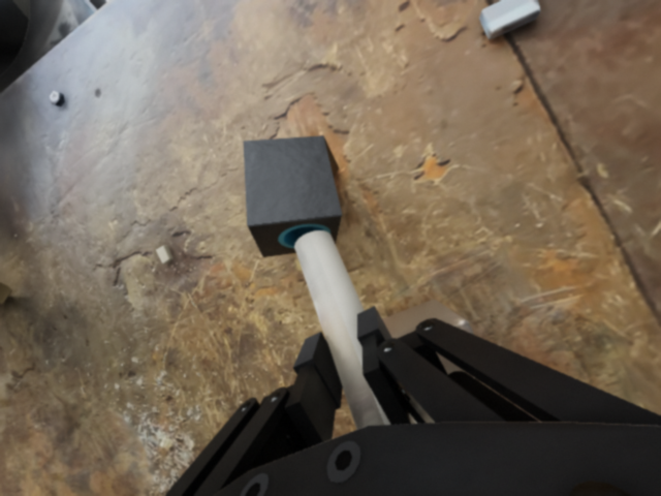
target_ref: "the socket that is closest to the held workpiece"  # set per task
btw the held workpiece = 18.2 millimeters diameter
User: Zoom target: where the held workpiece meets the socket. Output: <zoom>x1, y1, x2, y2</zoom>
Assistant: <zoom>200, 170, 450, 420</zoom>
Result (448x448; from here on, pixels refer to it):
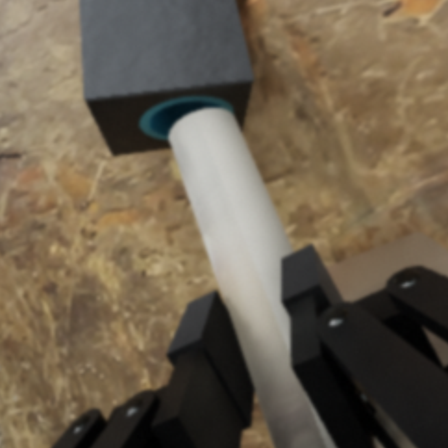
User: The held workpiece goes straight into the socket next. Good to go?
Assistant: Not yet. Tilt the held workpiece's tail end 10 degrees left and 8 degrees farther from the camera, pivoting on its leading end. Move the held workpiece 3.5 mm left and 3.2 mm farther from the camera. Then guide it straight in.
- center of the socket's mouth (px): (187, 120)
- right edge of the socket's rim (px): (225, 114)
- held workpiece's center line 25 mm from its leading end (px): (234, 213)
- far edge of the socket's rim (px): (190, 135)
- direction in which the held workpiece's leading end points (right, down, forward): [-0.34, -0.80, 0.49]
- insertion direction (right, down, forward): [-0.18, -0.90, 0.39]
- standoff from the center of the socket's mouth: 4.9 mm
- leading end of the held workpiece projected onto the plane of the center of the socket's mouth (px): (199, 112)
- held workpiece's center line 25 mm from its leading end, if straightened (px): (217, 221)
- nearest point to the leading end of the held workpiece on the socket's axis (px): (190, 136)
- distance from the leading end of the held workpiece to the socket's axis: 4.8 mm
